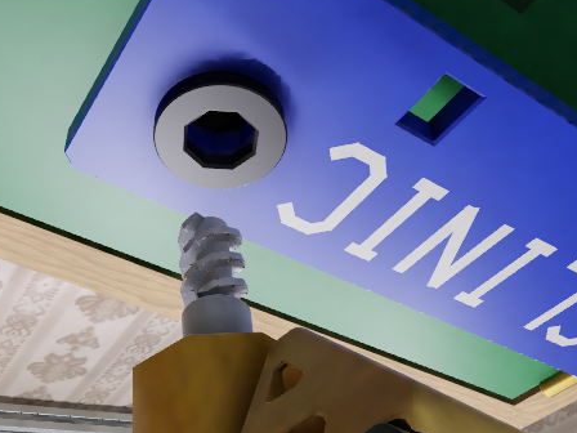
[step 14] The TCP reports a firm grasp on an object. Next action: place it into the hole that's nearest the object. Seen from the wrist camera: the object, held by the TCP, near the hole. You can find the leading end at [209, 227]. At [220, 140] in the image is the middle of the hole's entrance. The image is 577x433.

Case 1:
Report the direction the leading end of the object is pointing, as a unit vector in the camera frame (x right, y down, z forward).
[-0.09, -0.80, 0.59]
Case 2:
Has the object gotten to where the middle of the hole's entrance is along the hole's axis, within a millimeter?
no
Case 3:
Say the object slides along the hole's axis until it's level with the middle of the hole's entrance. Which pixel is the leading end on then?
[209, 148]
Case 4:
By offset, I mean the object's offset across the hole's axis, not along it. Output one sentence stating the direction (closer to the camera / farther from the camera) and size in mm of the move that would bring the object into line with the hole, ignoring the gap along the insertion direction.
Move it 2 mm closer to the camera.
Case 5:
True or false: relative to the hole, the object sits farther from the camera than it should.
True
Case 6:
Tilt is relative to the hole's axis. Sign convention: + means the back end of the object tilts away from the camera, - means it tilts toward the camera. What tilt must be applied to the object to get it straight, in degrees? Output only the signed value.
-2
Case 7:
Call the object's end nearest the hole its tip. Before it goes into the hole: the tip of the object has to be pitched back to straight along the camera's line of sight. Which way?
Away from the lens
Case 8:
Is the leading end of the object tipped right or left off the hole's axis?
left
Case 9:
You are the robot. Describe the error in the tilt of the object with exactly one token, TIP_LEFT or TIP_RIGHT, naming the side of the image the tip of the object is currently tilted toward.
TIP_LEFT
